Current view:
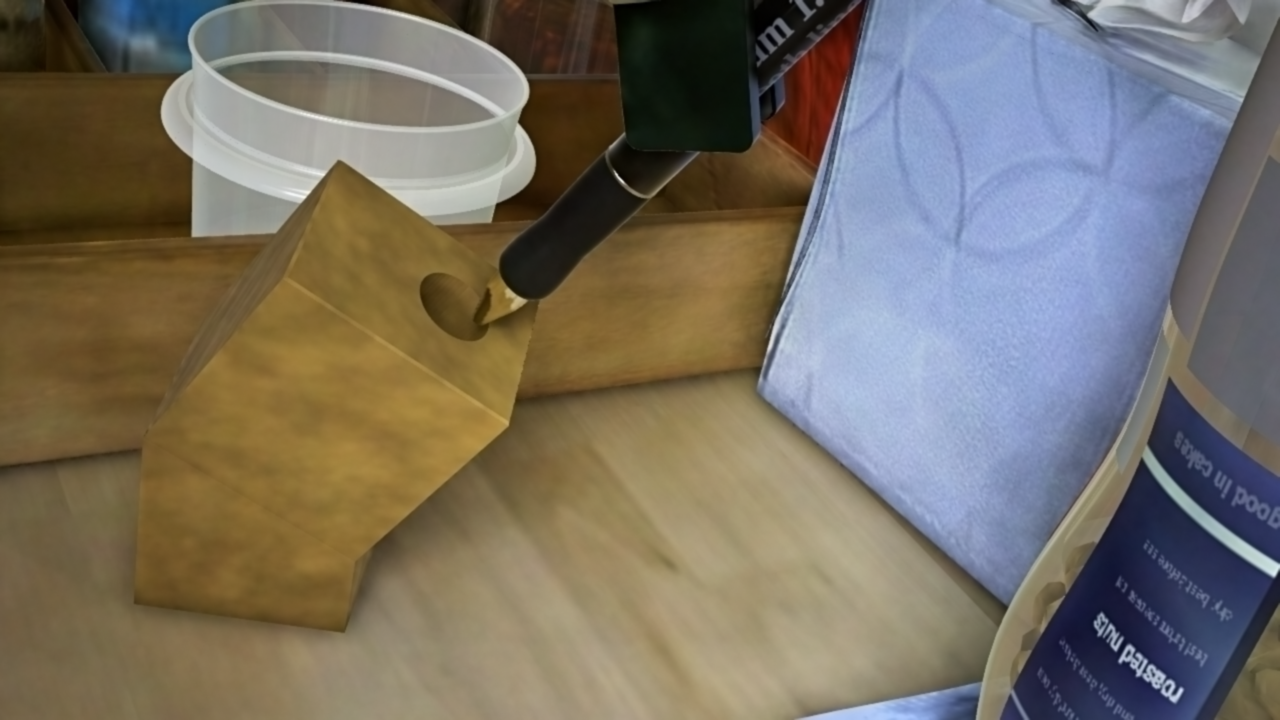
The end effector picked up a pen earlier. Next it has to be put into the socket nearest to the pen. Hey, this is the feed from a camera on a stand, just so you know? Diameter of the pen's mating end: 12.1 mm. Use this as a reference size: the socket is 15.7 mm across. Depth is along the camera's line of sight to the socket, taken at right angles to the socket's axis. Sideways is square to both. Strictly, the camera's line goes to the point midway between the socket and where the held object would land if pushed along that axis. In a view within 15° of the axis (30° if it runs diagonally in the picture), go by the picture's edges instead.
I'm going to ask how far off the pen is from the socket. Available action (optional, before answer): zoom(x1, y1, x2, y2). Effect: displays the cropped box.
zoom(340, 180, 590, 430)
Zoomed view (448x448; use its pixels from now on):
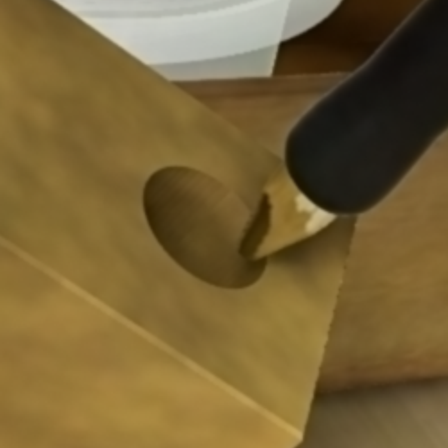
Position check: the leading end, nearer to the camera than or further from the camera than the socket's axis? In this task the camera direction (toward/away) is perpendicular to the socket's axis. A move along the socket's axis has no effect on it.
further
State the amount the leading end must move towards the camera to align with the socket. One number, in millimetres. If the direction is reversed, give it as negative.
1
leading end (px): [246, 250]
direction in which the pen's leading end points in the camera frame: [-0.64, 0.54, 0.55]
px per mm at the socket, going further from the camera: 5.7
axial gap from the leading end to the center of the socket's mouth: 1 mm
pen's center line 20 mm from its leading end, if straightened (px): [358, 142]
